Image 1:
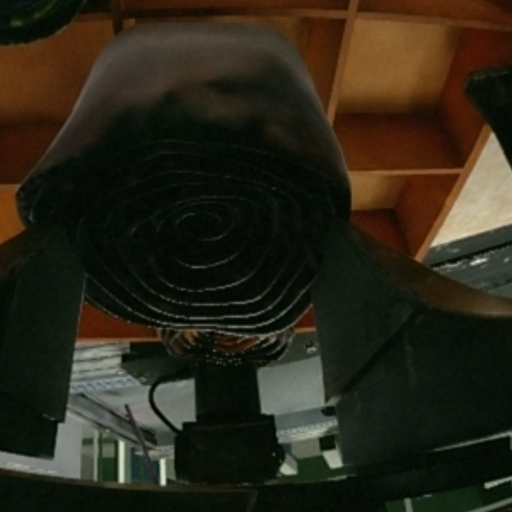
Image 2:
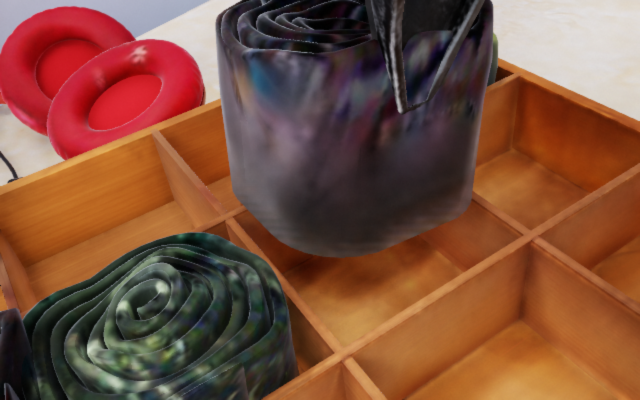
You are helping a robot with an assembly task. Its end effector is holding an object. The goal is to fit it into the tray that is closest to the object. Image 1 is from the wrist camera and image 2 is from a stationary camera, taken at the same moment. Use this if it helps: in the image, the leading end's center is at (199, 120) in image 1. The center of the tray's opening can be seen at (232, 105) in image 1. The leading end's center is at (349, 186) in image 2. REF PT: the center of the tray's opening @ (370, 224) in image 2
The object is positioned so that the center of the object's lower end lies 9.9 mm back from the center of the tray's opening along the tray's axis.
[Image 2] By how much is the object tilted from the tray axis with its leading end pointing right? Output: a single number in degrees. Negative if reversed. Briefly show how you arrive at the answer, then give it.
Leading end at (349, 186)
50 mm back along its center line: (348, 63)
If it were straight, that would be at (338, 72)
The difference has a component of 10.6 px right
At about 2.92 px/mm, that's 10.6 / 2.92 = 3.6 mm
Its rear end leans asin(3.6 / 50) = 4° that way, so its leading end points left
=> -4

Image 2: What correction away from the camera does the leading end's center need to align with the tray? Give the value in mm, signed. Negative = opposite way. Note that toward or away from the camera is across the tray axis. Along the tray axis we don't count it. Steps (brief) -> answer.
Image 2: leading end at (349, 186), tray at (370, 224)
Image 1: leading end at (199, 120), tray at (232, 105)
Let g be the gap along the axis, d the offset away from image 2's camera, and s the offset to the right in image 2
s ≈ -6.7 mm
In image 2 it looks 15.6 mm out along the axis: 0.74 g + 0.68 d + 0.01 s = 15.6
In image 1 it looks 3.4 mm out along the axis: 0.62 g - 0.53 d - 0.57 s = 3.4
Solving: g = 9.9 mm, d = 12.3 mm
=> -12.3

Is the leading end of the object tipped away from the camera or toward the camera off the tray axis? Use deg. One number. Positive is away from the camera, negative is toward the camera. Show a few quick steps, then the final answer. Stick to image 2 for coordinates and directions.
If it were straight, the object would be seen about 51° from end-on
It's seen about 59° from end-on
Its rear end leans 59 - 51 = 8° away from the camera, so its leading end points toward the camera
=> -8

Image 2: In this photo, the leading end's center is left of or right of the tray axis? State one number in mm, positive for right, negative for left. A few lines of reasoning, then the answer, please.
Leading end at (349, 186), tray at (370, 224)
Gap along the axis ≈ 9.9 mm
Pushed straight in, it lands at (351, 205)
Its miss has a component of 17.1 px left
Scale that way ≈ 2.54 px/mm
Offset = 17.1 / 2.54 = 6.7 mm
=> -6.7
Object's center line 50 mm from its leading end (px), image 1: (196, 208)
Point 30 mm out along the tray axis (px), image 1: (241, 157)
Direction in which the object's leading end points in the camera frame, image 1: [0.01, -0.64, 0.77]
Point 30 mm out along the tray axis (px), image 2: (365, 162)
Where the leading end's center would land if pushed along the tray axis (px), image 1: (197, 104)

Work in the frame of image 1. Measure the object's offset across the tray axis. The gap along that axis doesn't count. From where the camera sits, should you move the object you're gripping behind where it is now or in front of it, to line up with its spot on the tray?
Behind

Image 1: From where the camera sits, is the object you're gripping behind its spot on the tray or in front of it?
In front
